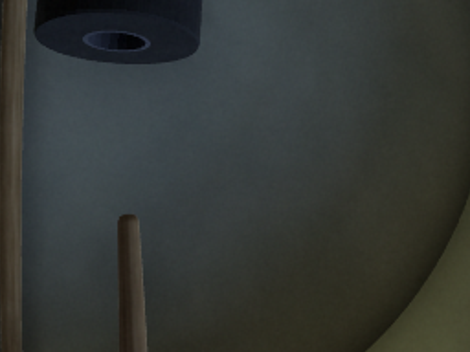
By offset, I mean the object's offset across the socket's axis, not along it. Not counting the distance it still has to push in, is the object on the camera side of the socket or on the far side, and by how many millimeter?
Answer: On the camera side, 2.5 mm.

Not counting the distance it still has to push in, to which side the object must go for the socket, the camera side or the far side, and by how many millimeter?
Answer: To the far side, 2.5 mm.

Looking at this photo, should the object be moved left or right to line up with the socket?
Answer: It should be moved left.

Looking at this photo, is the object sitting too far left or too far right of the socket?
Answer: It's sitting too far right.

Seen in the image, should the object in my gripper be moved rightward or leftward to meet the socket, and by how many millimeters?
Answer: Leftward, 4.4 mm

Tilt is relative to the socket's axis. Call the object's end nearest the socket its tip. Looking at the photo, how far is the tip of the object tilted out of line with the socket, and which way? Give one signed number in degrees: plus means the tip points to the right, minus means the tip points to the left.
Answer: -7°

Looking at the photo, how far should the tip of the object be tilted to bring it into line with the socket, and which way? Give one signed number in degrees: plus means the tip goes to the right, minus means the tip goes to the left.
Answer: 7°

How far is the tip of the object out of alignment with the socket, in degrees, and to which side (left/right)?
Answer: 7 degrees, left
